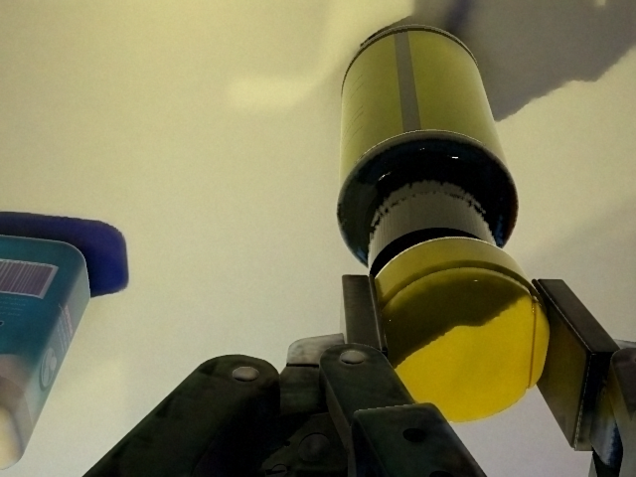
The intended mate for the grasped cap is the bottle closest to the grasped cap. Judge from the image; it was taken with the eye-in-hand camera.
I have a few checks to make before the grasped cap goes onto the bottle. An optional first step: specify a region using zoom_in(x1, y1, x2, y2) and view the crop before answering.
zoom_in(270, 140, 560, 430)
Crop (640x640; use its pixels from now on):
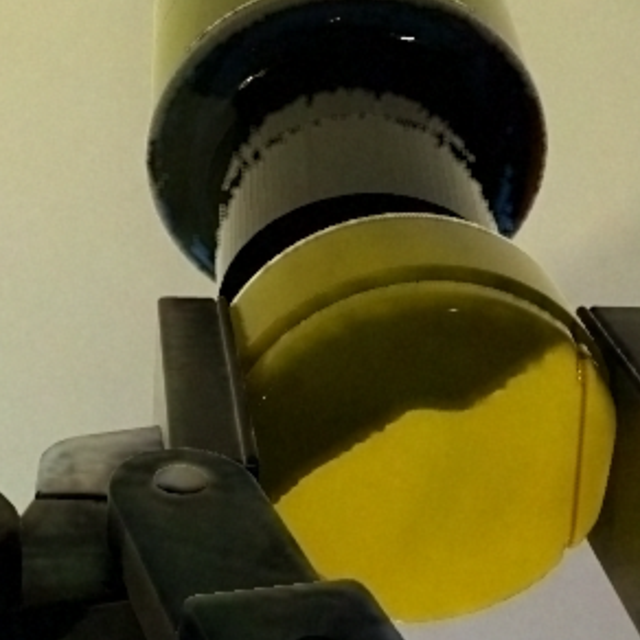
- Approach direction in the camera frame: [0.05, -0.61, 0.79]
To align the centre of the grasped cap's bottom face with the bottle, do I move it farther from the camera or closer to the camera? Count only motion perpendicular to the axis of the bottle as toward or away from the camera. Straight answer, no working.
Closer
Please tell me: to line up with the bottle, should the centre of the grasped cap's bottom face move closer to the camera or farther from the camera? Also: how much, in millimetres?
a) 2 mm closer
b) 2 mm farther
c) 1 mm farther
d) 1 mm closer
a
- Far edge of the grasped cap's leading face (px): (413, 525)
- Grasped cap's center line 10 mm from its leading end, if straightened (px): (400, 446)
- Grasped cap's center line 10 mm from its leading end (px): (409, 432)
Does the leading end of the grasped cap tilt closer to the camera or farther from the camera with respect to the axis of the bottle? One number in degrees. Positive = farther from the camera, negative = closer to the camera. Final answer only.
9.9
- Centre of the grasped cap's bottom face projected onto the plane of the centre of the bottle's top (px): (382, 317)
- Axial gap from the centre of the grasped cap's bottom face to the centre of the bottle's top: 10 mm
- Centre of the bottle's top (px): (362, 309)
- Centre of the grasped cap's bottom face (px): (391, 378)
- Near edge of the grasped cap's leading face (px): (366, 216)
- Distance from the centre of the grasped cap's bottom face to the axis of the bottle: 3 mm
